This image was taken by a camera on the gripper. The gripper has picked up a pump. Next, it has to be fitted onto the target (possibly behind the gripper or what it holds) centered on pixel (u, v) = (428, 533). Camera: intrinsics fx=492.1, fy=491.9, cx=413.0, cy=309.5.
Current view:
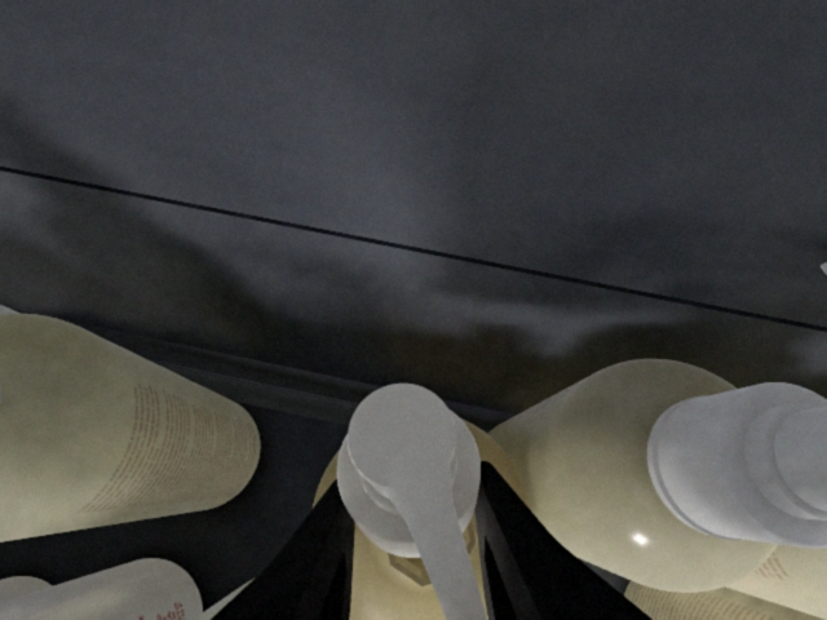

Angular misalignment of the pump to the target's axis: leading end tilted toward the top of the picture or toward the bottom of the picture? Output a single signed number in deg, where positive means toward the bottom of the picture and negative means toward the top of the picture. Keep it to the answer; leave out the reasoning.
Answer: 13

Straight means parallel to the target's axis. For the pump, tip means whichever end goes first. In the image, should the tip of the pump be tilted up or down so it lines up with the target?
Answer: up

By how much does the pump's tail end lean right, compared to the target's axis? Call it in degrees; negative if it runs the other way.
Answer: -5

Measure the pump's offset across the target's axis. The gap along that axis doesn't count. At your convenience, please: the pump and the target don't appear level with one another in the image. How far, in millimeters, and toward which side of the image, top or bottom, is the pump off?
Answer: Toward the top, 11.3 mm

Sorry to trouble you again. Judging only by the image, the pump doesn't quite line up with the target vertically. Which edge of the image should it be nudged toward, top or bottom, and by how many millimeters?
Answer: Bottom, 11.3 mm

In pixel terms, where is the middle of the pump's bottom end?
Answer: [413, 487]

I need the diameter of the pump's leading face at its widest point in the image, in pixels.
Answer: 132 px

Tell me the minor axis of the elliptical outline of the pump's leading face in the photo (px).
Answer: 126 px

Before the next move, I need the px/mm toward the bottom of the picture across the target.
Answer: 4.3

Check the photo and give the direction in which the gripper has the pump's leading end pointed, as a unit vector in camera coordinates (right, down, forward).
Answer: [0.05, 0.53, 0.85]

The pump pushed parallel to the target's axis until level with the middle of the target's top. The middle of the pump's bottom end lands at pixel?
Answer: [411, 486]

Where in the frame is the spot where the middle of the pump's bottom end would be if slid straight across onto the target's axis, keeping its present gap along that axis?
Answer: [433, 540]
